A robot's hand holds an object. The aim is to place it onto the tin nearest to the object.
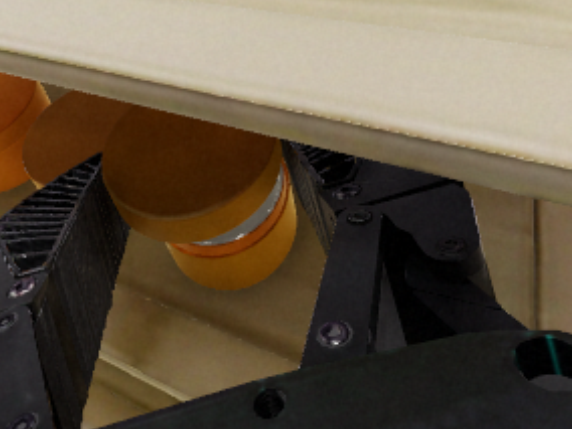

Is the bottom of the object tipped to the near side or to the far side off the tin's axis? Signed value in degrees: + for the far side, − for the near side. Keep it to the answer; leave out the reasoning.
-4.0

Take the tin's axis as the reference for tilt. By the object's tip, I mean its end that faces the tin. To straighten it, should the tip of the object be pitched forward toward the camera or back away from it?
The tip should be pitched back away from the camera.

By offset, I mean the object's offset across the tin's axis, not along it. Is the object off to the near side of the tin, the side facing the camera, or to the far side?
near

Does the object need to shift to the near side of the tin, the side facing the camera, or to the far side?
far

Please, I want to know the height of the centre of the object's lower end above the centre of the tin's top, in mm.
33 mm

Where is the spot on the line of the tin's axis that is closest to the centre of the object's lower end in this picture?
(193, 116)

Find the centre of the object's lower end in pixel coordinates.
(196, 161)

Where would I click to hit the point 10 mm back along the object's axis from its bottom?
(187, 138)

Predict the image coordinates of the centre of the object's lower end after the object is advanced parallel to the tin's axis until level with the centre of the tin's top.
(219, 221)

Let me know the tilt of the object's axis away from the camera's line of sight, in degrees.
42.5 degrees

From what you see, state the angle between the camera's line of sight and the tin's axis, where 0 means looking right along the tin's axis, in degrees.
36.4 degrees

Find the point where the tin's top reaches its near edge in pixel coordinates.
(239, 239)

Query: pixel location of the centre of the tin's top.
(215, 176)

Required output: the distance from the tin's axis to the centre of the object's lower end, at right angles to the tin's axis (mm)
17 mm
